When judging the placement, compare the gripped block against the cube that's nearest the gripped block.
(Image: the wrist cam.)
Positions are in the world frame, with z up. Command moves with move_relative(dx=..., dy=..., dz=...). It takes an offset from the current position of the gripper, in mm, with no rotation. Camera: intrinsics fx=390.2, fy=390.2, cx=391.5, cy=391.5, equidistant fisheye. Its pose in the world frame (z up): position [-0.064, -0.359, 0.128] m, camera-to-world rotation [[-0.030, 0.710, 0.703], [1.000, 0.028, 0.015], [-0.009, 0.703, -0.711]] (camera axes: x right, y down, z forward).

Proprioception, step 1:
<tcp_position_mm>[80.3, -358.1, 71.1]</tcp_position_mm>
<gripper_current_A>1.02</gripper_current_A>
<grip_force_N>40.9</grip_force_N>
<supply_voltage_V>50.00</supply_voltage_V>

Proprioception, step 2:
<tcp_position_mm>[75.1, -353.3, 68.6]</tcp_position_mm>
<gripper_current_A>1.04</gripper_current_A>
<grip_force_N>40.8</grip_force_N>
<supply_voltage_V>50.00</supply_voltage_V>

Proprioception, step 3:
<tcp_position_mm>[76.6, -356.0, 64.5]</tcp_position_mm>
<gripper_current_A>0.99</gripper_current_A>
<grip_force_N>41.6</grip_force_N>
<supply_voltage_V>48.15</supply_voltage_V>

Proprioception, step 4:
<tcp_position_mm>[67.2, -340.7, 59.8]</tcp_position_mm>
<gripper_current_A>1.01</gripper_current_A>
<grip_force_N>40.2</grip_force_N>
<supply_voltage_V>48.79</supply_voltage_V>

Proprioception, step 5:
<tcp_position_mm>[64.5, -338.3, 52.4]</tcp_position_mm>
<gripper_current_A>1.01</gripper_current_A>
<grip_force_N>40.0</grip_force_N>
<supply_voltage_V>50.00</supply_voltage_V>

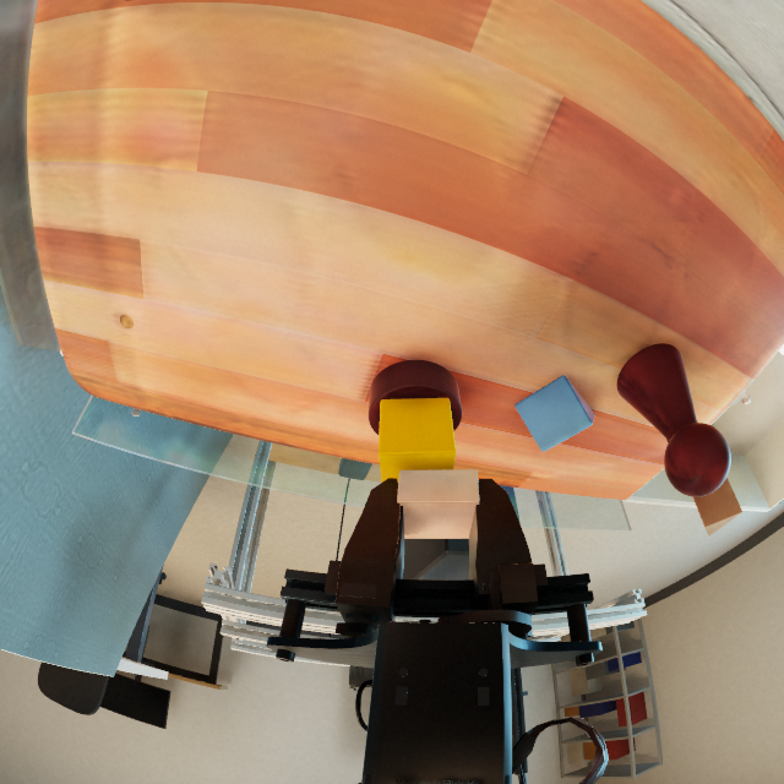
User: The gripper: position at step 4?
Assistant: [67.2, -340.7, 59.8]

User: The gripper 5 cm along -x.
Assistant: move_relative(dx=-50.0, dy=0.0, dz=0.0)
